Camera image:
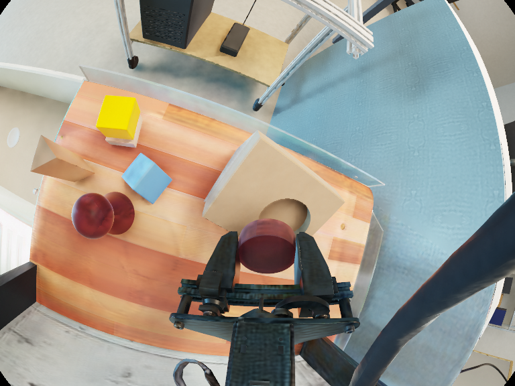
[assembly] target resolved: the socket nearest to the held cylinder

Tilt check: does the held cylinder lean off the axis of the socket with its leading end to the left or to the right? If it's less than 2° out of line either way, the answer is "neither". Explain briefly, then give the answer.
Leading end at (267, 239)
10 mm back along its center line: (267, 249)
If it were straight, that would be at (269, 248)
The difference has a component of 2.0 px to the left
At about 1.45 px/mm, that's 2.0 / 1.45 = 1.4 mm
Its rear end leans asin(1.4 / 10) = 8° that way, so its leading end points to the right
So: Right
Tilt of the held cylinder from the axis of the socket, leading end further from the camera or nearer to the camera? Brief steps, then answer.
If it were straight, the held cylinder would be seen about 41° from end-on
It's seen about 45° from end-on
Its rear end leans 45 - 41 = 4° further from the camera, so its leading end points nearer to the camera
So: Nearer
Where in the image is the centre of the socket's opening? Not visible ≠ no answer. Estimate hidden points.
(284, 222)
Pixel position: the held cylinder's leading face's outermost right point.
(295, 235)
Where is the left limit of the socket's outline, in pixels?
(258, 228)
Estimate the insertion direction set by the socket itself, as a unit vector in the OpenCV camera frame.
[-0.07, -0.46, 0.88]
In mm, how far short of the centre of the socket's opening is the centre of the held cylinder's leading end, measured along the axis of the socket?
16.8 mm
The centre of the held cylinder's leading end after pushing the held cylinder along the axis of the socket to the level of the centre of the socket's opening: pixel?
(265, 225)
